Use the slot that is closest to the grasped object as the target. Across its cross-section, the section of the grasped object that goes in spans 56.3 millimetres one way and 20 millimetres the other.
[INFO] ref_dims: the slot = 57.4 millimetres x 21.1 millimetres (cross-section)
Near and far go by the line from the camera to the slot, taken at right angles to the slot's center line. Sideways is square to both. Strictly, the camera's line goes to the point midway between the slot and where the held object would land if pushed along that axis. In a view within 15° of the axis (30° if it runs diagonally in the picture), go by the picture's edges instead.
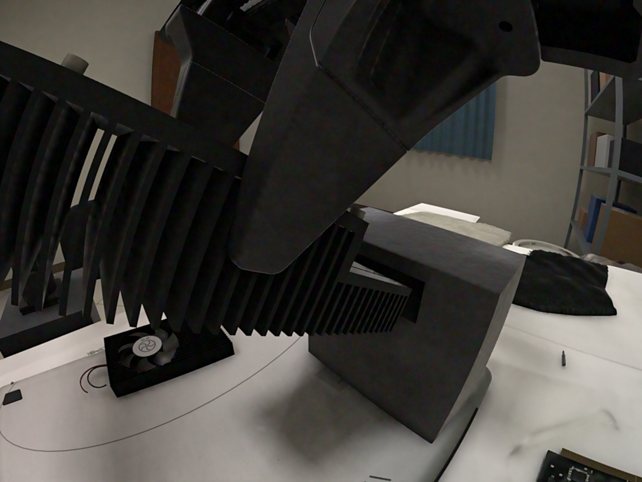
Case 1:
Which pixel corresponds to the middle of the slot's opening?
(370, 279)
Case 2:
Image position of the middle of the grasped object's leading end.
(352, 284)
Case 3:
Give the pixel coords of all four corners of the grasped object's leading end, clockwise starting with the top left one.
(320, 245), (412, 288), (392, 332), (305, 279)
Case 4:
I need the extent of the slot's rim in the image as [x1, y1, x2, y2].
[329, 241, 425, 324]
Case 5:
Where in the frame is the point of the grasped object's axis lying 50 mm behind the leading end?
(271, 265)
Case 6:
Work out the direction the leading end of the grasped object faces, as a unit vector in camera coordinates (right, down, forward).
[0.62, 0.24, 0.74]
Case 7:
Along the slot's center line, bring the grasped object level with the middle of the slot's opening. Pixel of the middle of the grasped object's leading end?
(364, 278)
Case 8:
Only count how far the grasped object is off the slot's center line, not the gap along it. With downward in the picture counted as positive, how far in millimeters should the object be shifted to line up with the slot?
+1.5 mm
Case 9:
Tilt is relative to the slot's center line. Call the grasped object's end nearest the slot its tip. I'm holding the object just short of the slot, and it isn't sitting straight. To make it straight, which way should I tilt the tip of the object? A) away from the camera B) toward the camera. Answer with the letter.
B
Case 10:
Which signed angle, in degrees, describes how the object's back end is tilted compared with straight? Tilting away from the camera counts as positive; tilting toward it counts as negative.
-21.7°
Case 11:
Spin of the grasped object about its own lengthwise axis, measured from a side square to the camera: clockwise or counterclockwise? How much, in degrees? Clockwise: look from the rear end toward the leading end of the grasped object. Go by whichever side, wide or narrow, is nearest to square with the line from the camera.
Clockwise, 13.4°
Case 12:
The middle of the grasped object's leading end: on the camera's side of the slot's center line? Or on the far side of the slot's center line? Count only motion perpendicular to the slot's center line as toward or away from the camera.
Far side
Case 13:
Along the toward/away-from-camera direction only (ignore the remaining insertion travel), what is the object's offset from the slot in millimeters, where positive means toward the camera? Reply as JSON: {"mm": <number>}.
{"mm": -3.4}
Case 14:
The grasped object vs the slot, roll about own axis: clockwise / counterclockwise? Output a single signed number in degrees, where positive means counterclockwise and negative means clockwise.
-1.5
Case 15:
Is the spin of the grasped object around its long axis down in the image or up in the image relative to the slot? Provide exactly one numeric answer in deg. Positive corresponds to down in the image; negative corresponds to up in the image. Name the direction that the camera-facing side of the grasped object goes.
1.5
